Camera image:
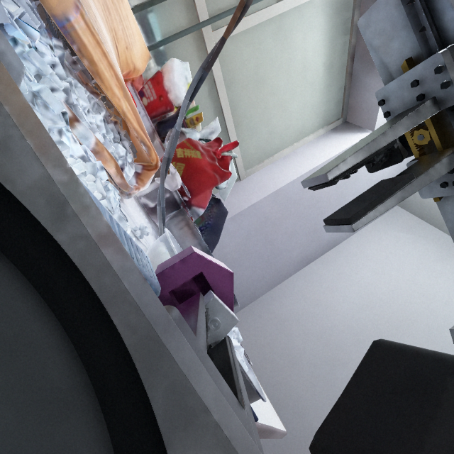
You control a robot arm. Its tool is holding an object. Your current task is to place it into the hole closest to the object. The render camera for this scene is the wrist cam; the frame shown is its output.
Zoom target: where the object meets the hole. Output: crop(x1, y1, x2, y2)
crop(130, 240, 270, 380)
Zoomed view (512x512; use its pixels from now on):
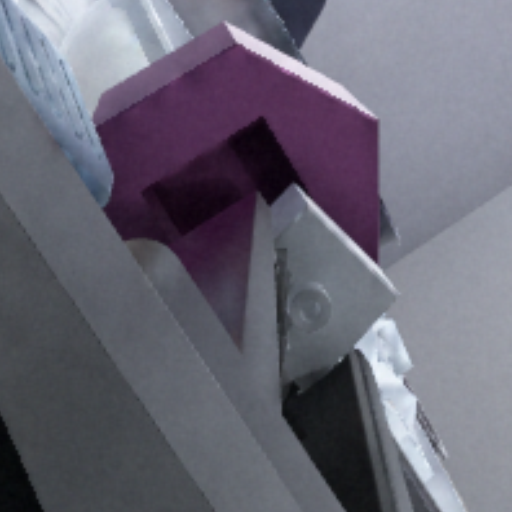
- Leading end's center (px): (291, 270)
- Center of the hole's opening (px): (237, 211)
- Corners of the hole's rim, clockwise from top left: (140, 191), (262, 115), (330, 230), (212, 307)
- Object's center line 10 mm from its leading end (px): (303, 294)
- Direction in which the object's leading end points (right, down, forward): [-0.22, 0.02, 0.98]
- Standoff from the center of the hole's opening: 2.8 mm
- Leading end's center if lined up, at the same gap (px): (239, 217)
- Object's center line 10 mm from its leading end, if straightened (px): (301, 298)
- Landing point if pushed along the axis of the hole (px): (289, 263)
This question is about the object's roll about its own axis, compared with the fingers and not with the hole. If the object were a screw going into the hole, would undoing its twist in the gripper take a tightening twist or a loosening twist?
It would take a tightening twist of 12 degrees.
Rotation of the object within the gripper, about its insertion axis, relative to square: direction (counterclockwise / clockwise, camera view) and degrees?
counterclockwise, 12°
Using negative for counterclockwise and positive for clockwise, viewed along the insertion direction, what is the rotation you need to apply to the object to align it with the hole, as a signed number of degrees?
+14°
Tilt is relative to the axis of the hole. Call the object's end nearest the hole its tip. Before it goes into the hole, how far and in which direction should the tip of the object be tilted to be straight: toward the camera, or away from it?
2° toward the camera
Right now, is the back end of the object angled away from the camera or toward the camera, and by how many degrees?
Toward the camera, 2 degrees
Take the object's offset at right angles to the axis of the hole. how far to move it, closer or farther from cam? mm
closer, 9.9 mm
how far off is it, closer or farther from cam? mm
farther, 9.9 mm
